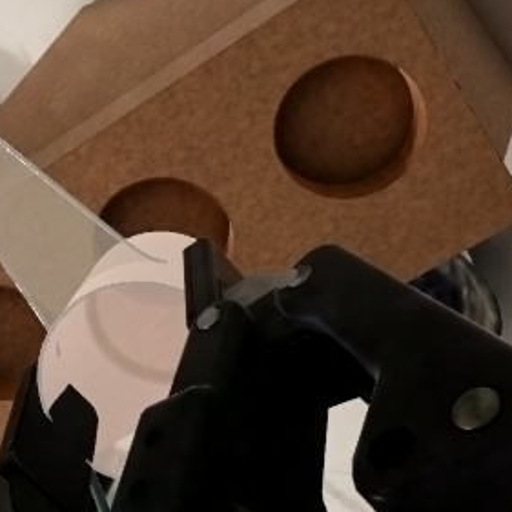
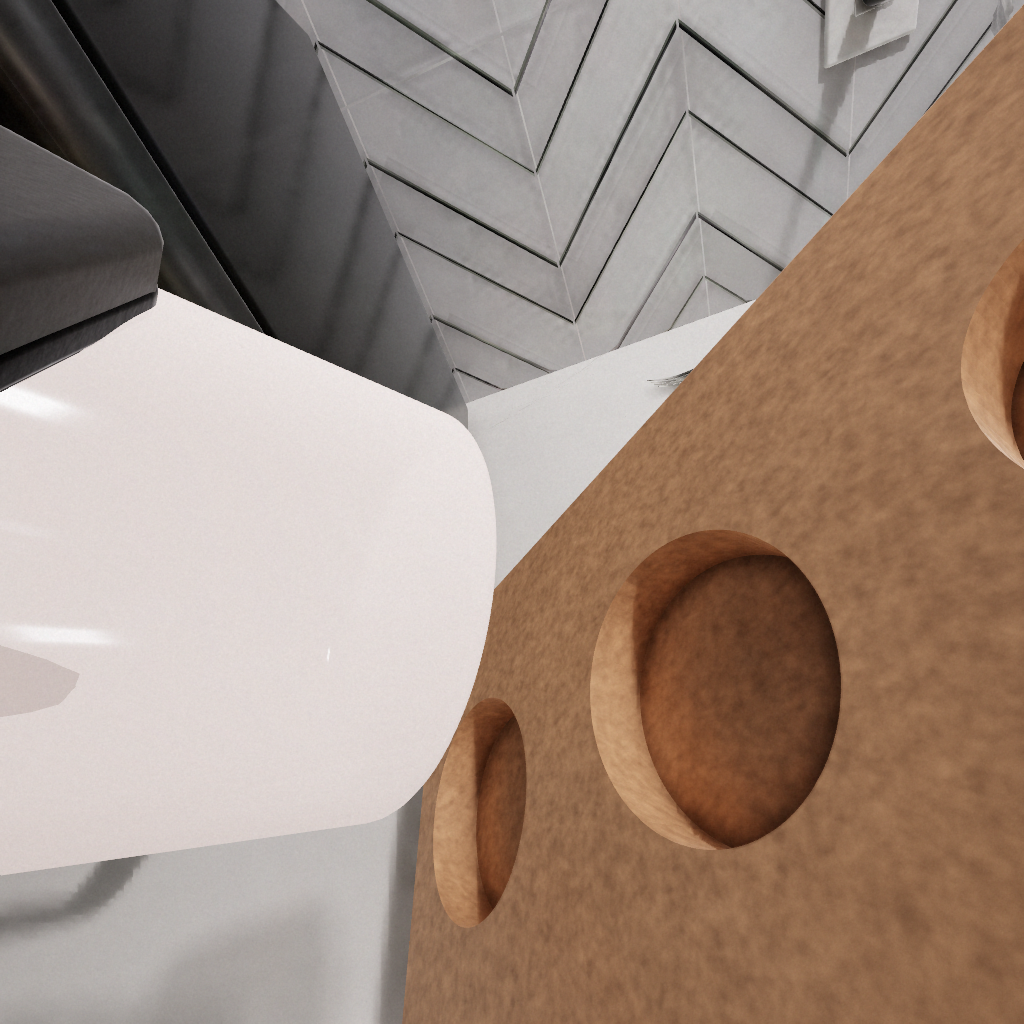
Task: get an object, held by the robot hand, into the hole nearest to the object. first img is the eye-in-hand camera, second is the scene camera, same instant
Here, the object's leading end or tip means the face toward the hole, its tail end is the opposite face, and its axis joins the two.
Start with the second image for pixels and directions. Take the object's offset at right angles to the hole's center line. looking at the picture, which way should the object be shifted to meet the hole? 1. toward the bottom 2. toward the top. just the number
2
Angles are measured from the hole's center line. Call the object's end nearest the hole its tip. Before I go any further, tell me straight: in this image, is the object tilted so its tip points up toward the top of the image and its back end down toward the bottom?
Yes
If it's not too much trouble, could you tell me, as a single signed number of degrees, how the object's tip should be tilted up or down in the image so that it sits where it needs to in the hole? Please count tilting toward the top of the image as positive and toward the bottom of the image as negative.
-7°
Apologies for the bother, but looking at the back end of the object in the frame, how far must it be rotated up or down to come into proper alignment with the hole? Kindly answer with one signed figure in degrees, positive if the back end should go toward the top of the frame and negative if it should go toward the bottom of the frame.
+7°
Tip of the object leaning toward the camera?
No
